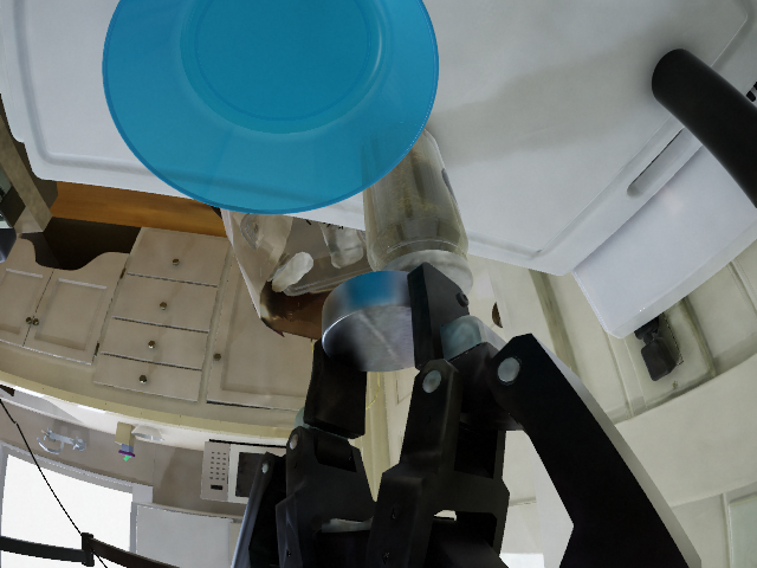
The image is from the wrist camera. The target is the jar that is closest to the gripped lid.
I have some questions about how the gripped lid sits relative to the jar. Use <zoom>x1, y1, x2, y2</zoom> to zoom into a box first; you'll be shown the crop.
<zoom>250, 120, 610, 480</zoom>
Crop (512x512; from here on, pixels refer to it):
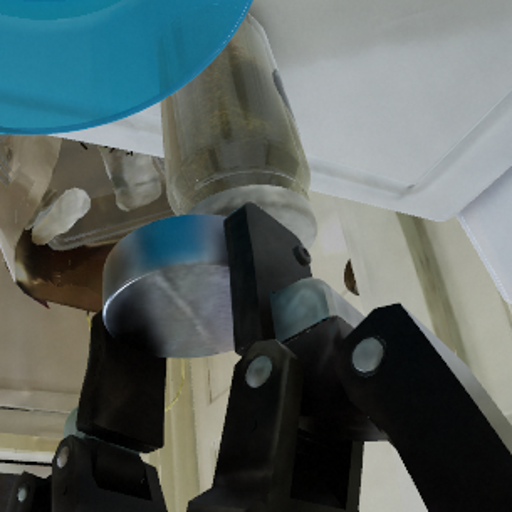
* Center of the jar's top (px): x=249, y=245
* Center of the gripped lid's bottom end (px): x=190, y=271
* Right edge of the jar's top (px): x=319, y=235
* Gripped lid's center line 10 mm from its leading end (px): x=194, y=304
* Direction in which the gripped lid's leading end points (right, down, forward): [-0.08, -0.76, 0.65]
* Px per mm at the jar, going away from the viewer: 1.9
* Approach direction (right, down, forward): [-0.08, -0.83, 0.56]
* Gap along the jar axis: 7.9 mm
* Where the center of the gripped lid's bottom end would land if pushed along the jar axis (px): x=188, y=245
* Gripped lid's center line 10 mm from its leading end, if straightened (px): x=194, y=306
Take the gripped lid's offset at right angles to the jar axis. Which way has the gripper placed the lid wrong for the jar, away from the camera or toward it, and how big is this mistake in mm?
Toward the camera, 4.1 mm.
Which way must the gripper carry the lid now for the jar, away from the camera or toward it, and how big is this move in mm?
Away from the camera, 4.1 mm.
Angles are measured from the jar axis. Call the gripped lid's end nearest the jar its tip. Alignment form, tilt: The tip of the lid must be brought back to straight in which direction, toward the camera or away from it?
The tip must be brought back 6.7° toward the camera.
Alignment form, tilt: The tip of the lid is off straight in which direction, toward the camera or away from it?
The tip is off straight by 6.7° away from the camera.
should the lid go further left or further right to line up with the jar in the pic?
further right
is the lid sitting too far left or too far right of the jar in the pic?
too far left
